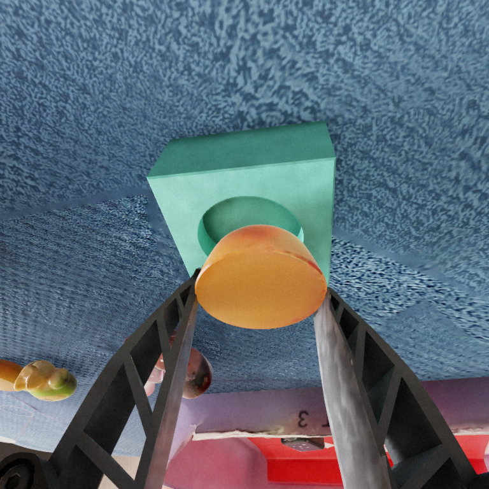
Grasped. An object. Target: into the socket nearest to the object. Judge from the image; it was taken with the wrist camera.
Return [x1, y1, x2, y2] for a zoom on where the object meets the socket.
[170, 130, 370, 330]
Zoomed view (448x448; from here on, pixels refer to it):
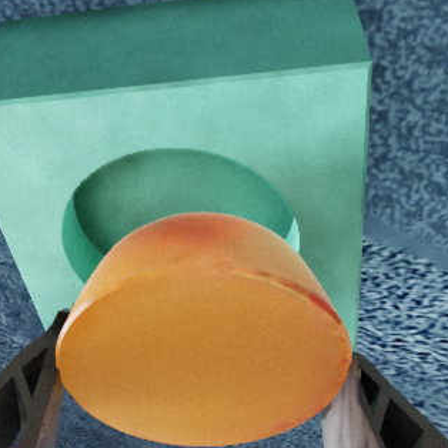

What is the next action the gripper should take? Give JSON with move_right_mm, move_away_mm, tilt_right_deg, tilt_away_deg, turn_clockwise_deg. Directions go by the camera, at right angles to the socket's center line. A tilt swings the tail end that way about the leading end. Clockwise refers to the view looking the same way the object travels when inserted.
{"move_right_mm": -4.0, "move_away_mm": -0.4, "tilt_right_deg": -4, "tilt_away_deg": 0, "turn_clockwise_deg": 0}
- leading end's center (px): (200, 283)
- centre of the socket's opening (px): (178, 247)
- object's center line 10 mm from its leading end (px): (201, 334)
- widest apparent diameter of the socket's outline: 238 px
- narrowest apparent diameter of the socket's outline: 175 px
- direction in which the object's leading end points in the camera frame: [0.02, -0.70, 0.72]

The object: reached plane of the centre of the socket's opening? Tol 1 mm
no
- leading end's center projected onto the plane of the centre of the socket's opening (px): (203, 251)
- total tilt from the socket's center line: 3.6°
